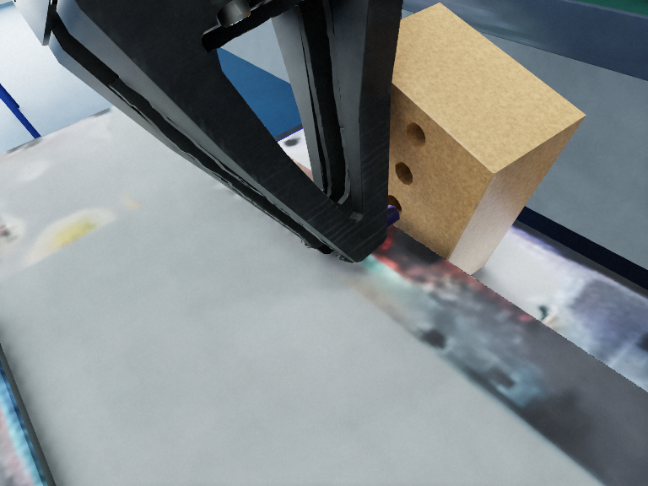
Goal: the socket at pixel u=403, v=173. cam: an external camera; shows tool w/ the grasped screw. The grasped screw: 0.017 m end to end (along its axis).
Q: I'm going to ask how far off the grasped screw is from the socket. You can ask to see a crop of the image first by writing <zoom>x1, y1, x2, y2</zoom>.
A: <zoom>360, 160, 500, 300</zoom>
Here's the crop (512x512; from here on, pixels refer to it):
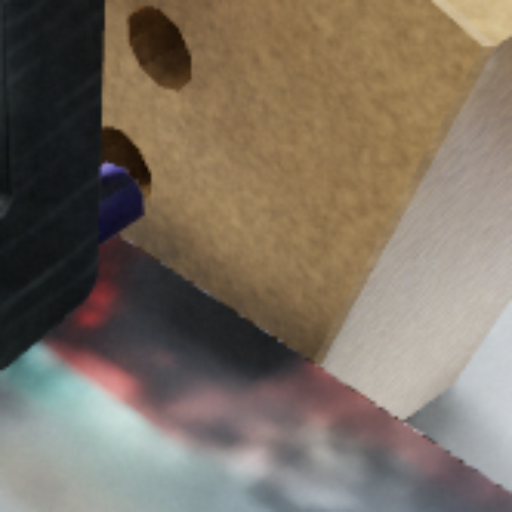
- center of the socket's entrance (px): [159, 48]
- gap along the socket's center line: 6.8 mm

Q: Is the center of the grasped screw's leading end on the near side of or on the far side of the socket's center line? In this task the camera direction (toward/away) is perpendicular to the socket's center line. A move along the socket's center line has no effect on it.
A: far side

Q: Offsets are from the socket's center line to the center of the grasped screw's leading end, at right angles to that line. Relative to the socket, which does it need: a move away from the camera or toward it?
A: toward
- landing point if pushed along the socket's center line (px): [193, 147]

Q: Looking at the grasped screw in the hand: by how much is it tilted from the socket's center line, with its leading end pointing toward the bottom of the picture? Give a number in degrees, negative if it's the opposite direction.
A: -1
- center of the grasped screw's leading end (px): [126, 188]

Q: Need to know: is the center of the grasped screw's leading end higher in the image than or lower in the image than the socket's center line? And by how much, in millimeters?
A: 7.6 mm lower

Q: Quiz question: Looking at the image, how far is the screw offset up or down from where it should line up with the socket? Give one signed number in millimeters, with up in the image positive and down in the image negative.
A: -7.6 mm
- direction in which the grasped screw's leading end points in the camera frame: [0.79, -0.50, 0.35]
